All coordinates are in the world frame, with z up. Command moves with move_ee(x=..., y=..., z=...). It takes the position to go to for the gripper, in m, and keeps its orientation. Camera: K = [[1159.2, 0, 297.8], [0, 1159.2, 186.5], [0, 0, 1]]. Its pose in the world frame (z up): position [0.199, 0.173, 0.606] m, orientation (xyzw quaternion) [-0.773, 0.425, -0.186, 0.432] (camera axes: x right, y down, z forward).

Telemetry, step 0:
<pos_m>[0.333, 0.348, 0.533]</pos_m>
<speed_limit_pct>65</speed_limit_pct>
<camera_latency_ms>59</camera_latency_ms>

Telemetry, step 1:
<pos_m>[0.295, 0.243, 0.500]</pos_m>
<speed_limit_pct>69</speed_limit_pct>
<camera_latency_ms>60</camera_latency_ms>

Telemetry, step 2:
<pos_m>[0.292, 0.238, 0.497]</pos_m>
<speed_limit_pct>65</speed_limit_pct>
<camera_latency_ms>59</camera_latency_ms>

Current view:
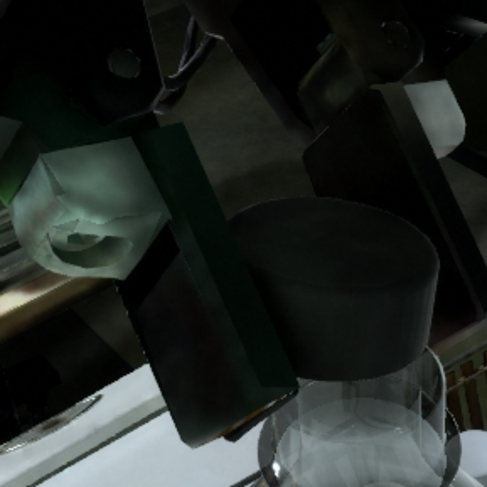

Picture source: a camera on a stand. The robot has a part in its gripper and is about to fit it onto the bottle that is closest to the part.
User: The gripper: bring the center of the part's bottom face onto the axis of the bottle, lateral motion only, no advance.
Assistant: move_ee(x=0.291, y=0.232, z=0.497)
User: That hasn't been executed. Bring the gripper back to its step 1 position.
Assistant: move_ee(x=0.295, y=0.243, z=0.500)
